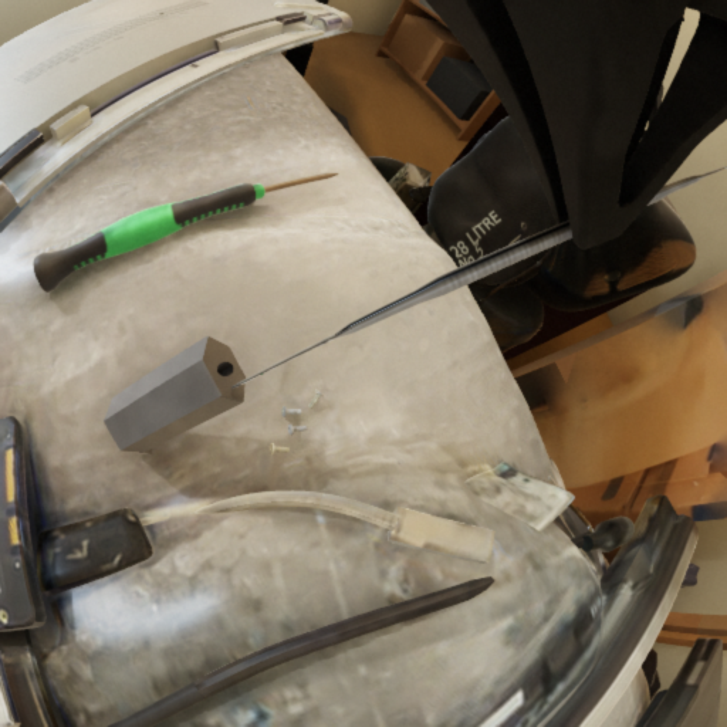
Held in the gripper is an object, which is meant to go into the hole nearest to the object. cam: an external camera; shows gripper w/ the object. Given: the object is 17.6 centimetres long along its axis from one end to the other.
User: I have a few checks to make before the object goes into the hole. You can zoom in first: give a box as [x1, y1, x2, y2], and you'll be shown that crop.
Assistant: [190, 330, 340, 480]
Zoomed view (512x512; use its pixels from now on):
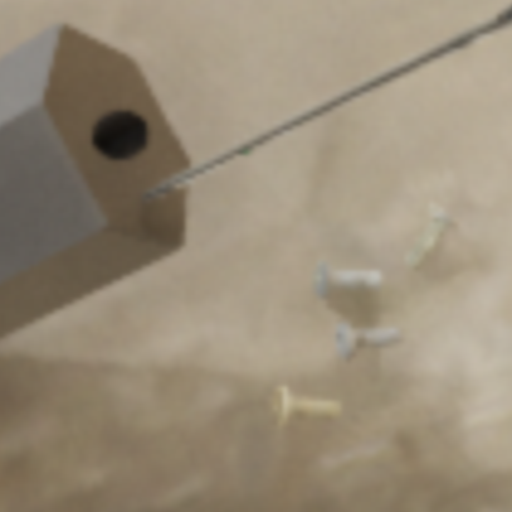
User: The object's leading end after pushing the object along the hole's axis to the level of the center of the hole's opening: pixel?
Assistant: (140, 199)
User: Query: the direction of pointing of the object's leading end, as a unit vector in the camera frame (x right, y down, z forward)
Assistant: [-0.90, 0.42, 0.14]
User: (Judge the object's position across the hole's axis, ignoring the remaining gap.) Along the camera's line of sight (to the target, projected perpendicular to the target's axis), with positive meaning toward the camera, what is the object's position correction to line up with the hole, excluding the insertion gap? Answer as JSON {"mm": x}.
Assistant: {"mm": -2.1}
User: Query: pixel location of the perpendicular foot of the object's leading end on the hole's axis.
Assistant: (127, 131)
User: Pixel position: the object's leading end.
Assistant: (146, 196)
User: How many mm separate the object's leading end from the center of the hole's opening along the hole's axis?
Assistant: 0.5 mm
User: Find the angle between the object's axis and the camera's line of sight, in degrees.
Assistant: 62°
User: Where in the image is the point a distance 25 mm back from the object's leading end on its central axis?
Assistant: (452, 44)
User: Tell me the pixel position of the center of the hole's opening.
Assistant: (121, 134)
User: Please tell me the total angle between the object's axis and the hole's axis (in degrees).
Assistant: 1°
